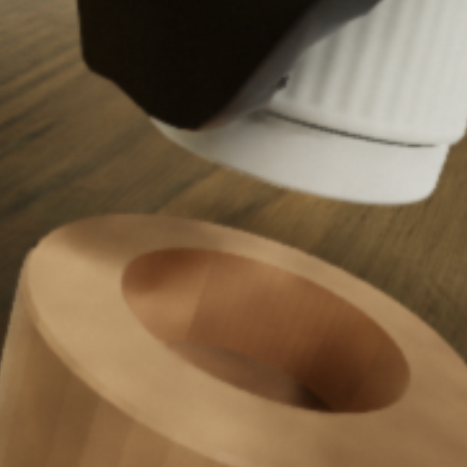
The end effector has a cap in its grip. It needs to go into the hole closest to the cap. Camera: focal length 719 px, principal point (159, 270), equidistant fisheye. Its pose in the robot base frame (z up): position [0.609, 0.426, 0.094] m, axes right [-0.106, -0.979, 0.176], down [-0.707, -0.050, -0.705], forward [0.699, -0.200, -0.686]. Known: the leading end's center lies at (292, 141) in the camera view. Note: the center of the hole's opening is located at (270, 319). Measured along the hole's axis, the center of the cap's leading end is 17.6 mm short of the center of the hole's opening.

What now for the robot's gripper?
Tilt the cap's rear end 4° to the right and 7° away from the viewer, pivoting on its leading end. Shift the cap 4 mm to the right and 2 mm toward the viewer. Then slide it straight in.

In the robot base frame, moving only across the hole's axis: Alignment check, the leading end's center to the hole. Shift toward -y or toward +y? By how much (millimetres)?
3 mm -y

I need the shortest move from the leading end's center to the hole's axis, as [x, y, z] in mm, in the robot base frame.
[-3.7, -2.8, 0.8]

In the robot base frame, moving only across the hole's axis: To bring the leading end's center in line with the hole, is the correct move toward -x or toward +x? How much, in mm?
4 mm -x

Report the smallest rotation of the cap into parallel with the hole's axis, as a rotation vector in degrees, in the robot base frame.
[6, 4, -1]
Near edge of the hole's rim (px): (246, 392)
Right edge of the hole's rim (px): (410, 373)
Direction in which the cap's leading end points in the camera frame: [-0.19, 0.85, 0.48]
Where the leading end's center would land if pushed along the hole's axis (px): (235, 296)
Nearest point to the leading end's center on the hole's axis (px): (332, 160)
